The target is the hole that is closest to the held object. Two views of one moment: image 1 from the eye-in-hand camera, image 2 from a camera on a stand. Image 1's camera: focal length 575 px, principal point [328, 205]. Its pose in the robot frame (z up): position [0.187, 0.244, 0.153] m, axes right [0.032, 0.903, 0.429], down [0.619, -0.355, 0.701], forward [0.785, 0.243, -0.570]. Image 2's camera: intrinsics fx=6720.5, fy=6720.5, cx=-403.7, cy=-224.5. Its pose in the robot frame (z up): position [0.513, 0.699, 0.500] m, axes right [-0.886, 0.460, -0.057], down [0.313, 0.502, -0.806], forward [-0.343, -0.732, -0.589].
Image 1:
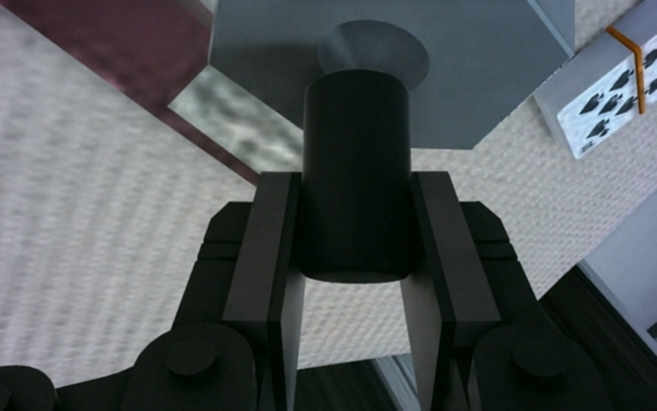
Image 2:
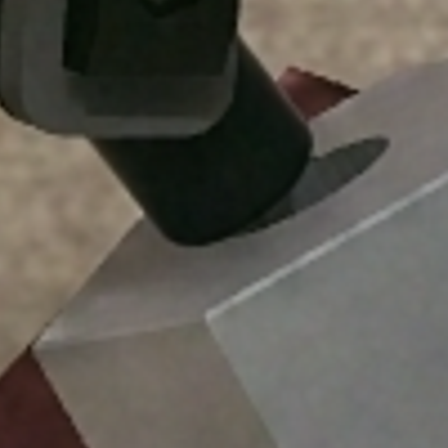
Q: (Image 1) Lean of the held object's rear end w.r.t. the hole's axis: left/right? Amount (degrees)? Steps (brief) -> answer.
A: Leading end at [357, 90]
30 mm back along its center line: [355, 267]
If it were straight, that would be at [323, 254]
The difference has a component of 34.2 px right
At about 6.64 px/mm, that's 34.2 / 6.64 = 5.2 mm
Its rear end leans asin(5.2 / 30) = 10° that way, so its leading end points left
So: right, 10°
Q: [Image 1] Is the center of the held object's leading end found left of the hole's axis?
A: yes
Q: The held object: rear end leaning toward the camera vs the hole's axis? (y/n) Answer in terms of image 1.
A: no
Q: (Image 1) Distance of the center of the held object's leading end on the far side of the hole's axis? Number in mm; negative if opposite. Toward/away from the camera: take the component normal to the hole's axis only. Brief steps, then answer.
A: Image 1: leading end at [357, 90], hole at [372, 61]
Image 2: leading end at [243, 191], hole at [304, 186]
Let g be the gap along the axis, d the offset away from image 1's camera, and s the offset to the right in image 1
s ≈ -1.6 mm
In image 1 it looks 5.1 mm out along the axis: 0.77 g + 0.64 d + 0.01 s = 5.1
In image 2 it looks -5.2 mm across the axis (right is positive): -0.97 d + 0.25 s = -5.2
Solving: g = 2.5 mm, d = 4.9 mm
So: 4.9
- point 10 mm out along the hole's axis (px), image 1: [362, 111]
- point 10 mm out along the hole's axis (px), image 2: [253, 97]
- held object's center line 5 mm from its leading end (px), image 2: [214, 153]
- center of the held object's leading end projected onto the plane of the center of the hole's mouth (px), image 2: [256, 213]
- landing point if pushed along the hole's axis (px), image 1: [359, 78]
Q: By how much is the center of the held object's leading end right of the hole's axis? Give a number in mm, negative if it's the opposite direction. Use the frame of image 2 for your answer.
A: -5.2
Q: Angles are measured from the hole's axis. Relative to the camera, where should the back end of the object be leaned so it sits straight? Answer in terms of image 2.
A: Away from the camera
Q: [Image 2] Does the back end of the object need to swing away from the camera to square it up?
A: Yes
